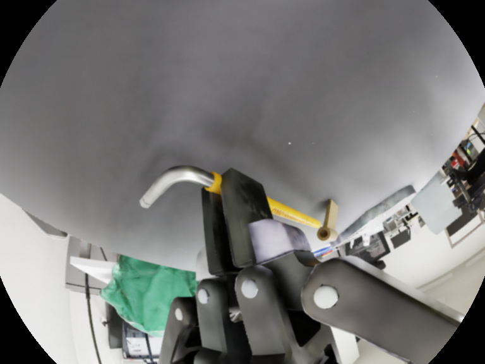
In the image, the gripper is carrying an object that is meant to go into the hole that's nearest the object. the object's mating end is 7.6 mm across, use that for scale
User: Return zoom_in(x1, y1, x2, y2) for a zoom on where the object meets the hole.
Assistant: zoom_in(270, 180, 370, 280)
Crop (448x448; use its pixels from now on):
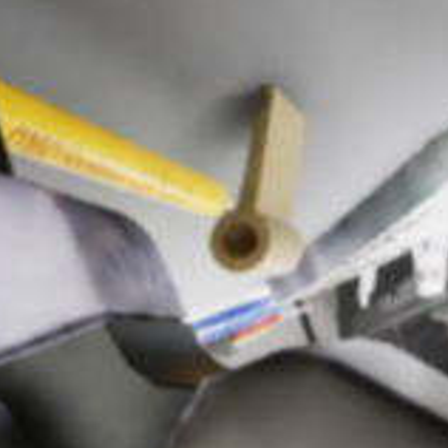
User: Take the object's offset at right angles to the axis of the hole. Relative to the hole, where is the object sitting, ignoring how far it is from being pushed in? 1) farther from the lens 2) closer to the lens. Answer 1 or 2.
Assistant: 1
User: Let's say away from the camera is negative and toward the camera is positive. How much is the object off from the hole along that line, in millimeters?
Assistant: -3.2 mm
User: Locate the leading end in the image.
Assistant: [226, 203]
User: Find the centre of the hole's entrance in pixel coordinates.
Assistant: [239, 240]
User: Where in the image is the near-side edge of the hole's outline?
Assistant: [256, 245]
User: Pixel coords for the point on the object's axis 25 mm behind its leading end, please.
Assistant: [191, 190]
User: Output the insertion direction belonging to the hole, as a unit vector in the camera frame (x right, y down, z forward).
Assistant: [0.66, 0.31, 0.69]
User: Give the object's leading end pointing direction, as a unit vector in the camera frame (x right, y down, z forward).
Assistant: [0.65, 0.31, 0.69]
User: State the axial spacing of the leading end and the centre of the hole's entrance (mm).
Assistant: 8.3
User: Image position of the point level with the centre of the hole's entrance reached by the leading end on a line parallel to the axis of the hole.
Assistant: [236, 207]
